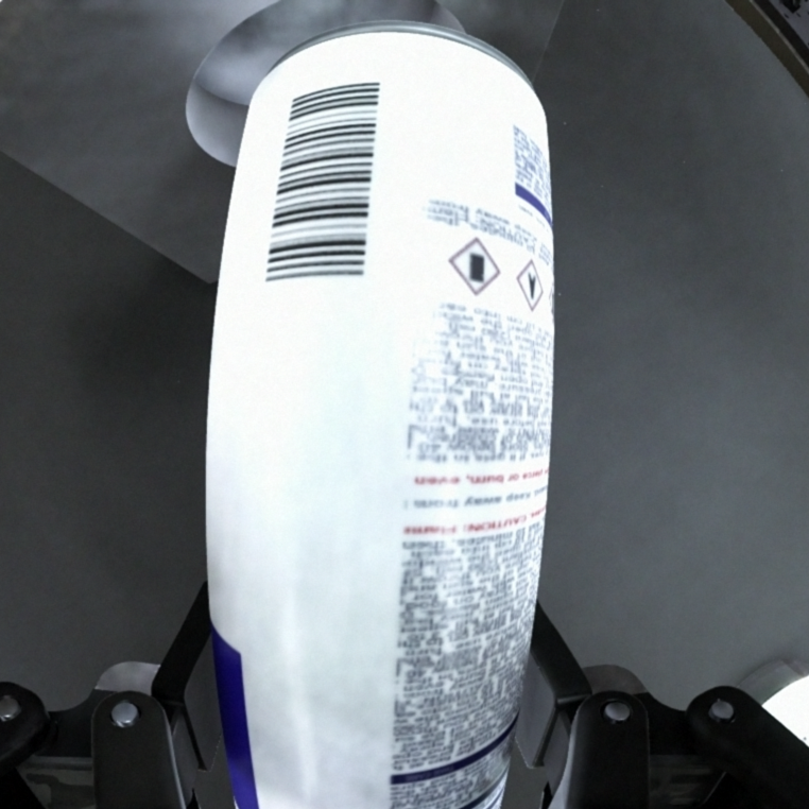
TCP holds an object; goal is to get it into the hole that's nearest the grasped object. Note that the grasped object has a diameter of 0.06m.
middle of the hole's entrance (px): (332, 95)
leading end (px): (397, 116)
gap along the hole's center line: 10 mm
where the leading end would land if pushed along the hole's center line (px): (384, 82)
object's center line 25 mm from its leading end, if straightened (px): (435, 216)
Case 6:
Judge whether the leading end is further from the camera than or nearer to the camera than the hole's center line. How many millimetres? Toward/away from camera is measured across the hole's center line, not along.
2 mm further
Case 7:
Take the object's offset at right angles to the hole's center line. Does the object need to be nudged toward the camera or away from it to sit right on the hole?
Toward it
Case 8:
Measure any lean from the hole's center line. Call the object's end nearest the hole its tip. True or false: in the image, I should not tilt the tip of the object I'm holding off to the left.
False
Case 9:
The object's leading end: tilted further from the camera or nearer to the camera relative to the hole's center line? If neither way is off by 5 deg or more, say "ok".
ok
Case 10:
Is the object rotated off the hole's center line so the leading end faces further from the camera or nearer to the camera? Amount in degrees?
3.0 deg further
